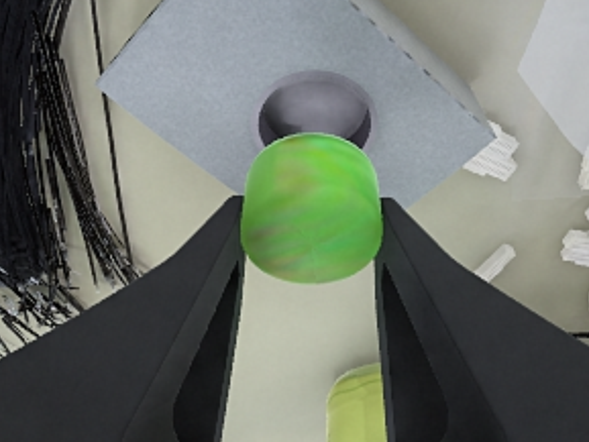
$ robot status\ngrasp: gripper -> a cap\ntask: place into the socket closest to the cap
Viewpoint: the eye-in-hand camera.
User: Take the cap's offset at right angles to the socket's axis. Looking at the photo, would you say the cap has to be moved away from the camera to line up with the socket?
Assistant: Yes
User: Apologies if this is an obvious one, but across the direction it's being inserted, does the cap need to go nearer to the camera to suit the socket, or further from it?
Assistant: further
